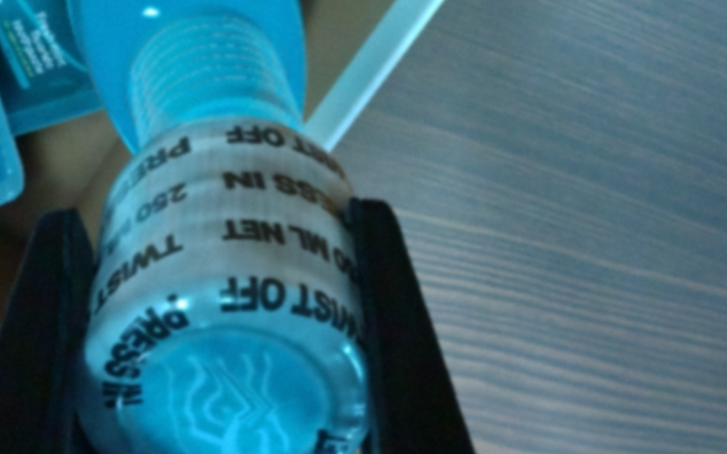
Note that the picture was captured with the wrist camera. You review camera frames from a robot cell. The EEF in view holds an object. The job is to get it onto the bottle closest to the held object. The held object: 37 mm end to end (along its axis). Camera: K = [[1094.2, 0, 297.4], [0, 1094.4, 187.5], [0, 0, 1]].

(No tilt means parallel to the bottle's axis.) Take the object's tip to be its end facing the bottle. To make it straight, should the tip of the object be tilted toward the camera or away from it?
The tip should be tilted 6° toward the camera.
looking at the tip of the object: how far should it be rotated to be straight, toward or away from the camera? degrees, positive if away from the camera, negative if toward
-6°
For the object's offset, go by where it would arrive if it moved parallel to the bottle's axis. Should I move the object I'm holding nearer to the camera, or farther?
I should move it farther.
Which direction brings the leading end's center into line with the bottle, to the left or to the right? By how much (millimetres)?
Right, 1 mm
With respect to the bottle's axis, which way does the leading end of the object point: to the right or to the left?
Right
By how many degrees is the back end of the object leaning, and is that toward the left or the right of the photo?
9°, toward the left.
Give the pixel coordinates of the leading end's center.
(232, 214)
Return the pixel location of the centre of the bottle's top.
(229, 167)
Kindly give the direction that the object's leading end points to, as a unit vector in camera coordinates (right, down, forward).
[-0.03, -0.53, 0.85]
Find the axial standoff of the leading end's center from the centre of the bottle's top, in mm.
17 mm
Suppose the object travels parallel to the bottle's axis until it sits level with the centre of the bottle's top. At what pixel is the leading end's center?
(213, 141)
